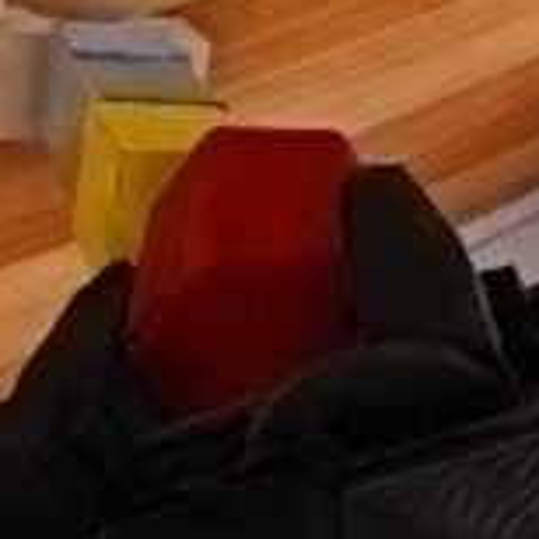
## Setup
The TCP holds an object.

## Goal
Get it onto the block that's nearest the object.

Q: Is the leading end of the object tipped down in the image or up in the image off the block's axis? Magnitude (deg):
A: Up, 7 deg
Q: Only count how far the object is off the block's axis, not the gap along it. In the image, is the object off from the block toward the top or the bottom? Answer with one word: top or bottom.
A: top
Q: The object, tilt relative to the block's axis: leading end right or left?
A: Right
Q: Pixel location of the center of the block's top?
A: (183, 225)
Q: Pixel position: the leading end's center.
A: (271, 219)
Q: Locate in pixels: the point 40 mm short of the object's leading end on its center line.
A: (268, 361)
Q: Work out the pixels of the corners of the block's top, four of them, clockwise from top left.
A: (121, 147), (266, 154), (241, 294), (101, 294)
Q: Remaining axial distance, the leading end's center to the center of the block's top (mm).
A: 14.0 mm
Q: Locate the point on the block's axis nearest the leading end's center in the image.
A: (206, 257)
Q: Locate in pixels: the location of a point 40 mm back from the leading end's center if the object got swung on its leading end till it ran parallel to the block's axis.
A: (370, 326)
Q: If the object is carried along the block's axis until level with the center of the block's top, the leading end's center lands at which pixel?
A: (245, 190)
